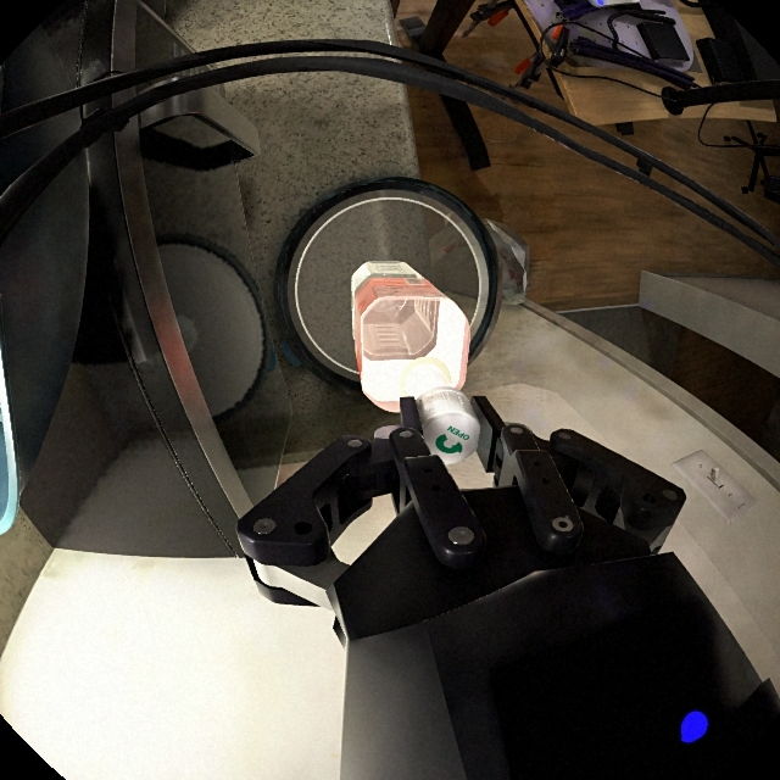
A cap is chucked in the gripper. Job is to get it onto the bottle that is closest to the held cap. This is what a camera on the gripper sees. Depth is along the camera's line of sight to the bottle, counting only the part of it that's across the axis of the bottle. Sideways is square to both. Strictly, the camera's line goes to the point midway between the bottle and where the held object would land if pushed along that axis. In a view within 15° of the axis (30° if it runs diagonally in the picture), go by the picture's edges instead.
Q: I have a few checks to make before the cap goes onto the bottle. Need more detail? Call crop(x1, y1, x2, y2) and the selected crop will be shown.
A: crop(380, 340, 510, 470)
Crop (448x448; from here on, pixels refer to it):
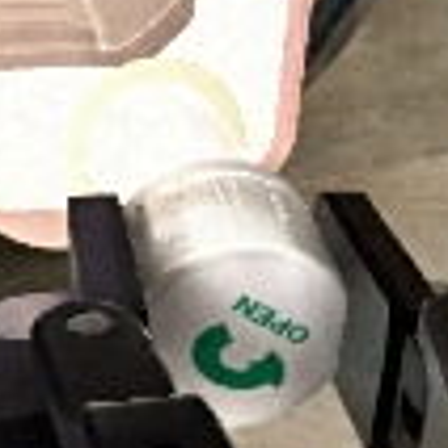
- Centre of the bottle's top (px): x=185, y=202
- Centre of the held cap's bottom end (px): x=208, y=252
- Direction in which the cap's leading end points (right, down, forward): [-0.03, -0.45, 0.89]
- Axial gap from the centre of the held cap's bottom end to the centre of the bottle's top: 20 mm
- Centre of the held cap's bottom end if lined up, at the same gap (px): x=215, y=268
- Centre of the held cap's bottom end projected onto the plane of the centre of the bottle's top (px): x=178, y=187
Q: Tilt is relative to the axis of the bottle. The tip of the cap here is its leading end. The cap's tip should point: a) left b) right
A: a
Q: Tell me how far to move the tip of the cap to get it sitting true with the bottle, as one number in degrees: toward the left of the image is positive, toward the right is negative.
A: 4°
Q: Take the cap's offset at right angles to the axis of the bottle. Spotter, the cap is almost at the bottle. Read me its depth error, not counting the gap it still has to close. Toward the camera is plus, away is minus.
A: +3 mm
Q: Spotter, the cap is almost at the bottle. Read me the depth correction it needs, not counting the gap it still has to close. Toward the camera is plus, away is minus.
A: -3 mm
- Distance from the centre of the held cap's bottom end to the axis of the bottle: 3 mm
